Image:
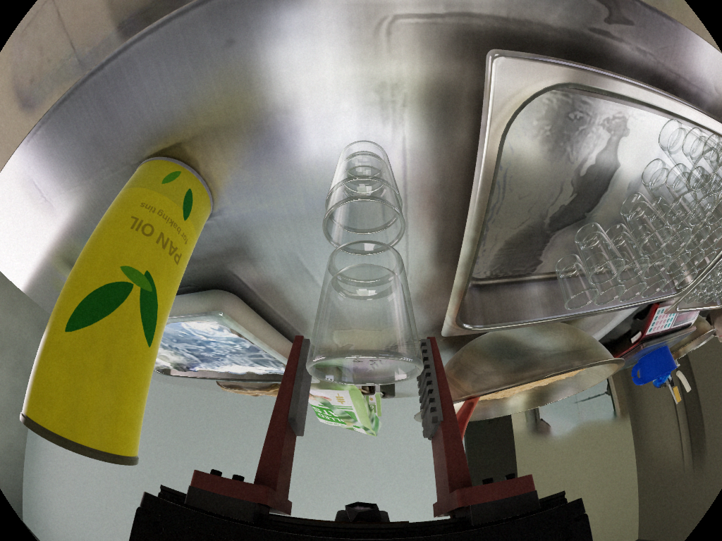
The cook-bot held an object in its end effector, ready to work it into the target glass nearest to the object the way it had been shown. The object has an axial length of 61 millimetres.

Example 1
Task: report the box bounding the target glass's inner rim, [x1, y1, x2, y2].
[325, 201, 402, 254]

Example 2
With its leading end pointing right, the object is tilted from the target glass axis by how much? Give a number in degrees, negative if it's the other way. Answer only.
0

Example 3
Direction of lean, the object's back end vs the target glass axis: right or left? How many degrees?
0 degrees

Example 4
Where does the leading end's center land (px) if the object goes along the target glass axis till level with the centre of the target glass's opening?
(365, 222)

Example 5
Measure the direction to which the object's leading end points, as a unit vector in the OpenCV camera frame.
[0.01, -0.82, 0.57]

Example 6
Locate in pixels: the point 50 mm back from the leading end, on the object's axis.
(365, 352)

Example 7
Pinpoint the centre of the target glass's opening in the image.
(363, 230)

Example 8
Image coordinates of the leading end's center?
(365, 262)

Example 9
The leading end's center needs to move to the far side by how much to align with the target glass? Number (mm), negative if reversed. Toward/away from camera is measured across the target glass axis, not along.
6.9

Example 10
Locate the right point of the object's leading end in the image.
(402, 262)

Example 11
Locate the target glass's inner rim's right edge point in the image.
(402, 230)

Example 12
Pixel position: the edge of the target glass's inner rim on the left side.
(325, 230)

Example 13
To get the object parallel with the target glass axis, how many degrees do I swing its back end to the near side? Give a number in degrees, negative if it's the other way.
1
